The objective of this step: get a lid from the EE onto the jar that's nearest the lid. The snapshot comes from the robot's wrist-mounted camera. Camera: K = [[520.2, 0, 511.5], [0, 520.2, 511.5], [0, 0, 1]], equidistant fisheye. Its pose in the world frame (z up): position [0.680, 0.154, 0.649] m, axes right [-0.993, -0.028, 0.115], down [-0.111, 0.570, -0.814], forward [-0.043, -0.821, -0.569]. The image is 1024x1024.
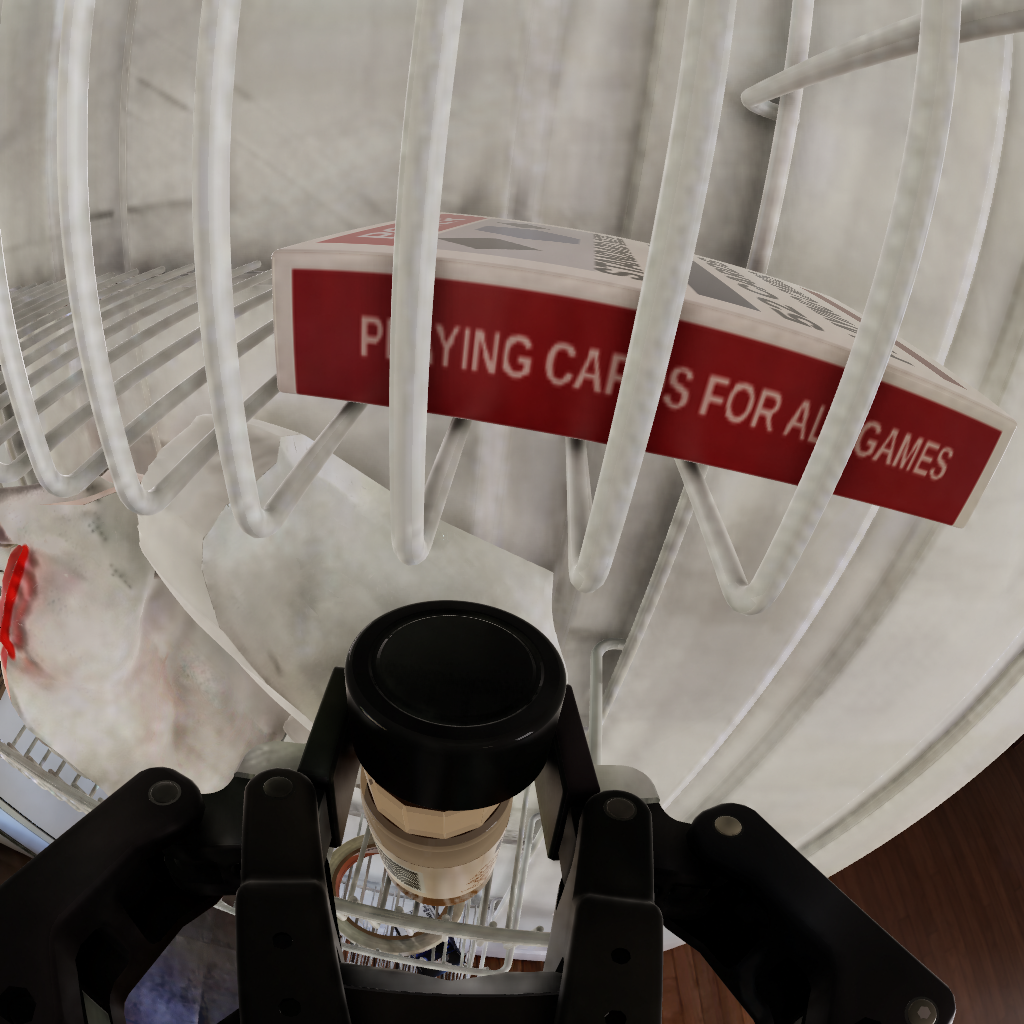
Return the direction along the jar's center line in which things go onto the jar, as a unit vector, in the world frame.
[0.00, 0.00, -1.00]

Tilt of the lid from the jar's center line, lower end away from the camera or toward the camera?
toward

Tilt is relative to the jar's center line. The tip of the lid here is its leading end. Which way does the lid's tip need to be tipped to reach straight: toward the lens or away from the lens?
Away from the lens, by 10.2°.

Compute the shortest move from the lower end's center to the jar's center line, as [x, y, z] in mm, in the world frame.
[3.7, -3.4, 0.0]

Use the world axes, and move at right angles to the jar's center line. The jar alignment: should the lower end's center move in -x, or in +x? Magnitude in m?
0.004 m +x

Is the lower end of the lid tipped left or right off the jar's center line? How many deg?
1.0° left

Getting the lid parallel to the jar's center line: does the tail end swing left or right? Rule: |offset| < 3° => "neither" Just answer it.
neither

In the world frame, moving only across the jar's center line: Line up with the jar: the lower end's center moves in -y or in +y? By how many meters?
0.003 m -y

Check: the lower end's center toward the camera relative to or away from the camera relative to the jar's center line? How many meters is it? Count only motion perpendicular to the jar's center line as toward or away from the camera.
0.004 m toward
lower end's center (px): (451, 728)
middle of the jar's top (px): (436, 747)
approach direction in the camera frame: [-0.12, 0.81, 0.57]
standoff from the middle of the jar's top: 0.016 m
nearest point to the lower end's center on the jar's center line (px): (436, 714)
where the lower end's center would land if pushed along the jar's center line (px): (449, 760)
